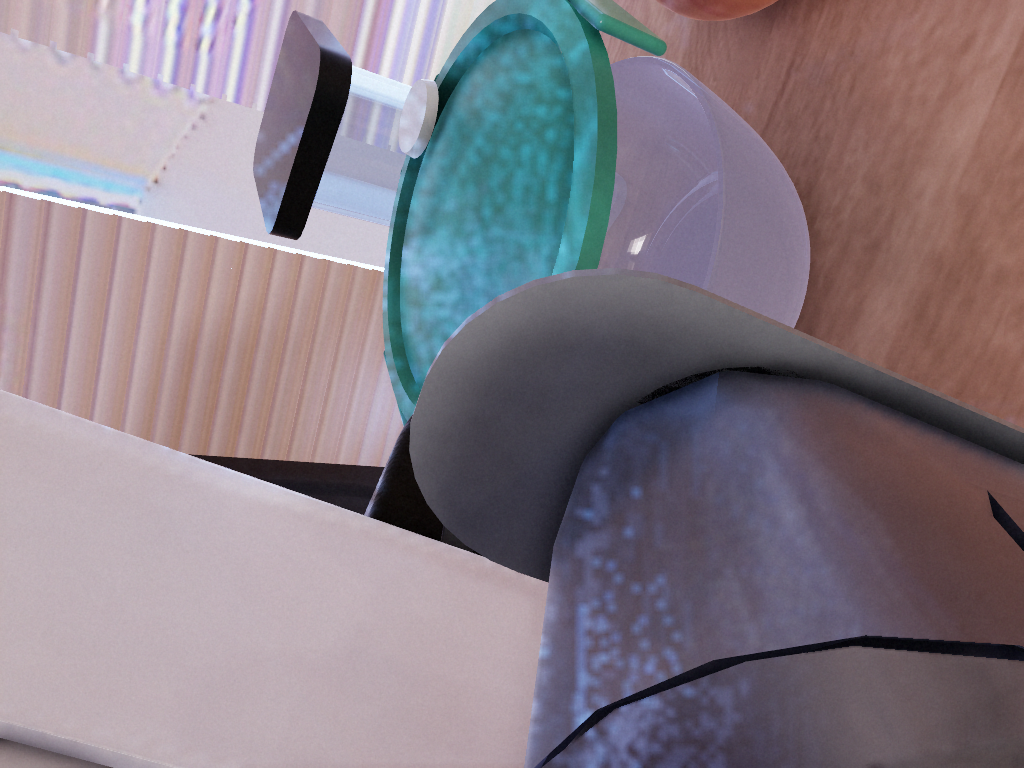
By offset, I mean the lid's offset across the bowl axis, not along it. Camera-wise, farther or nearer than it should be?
Nearer
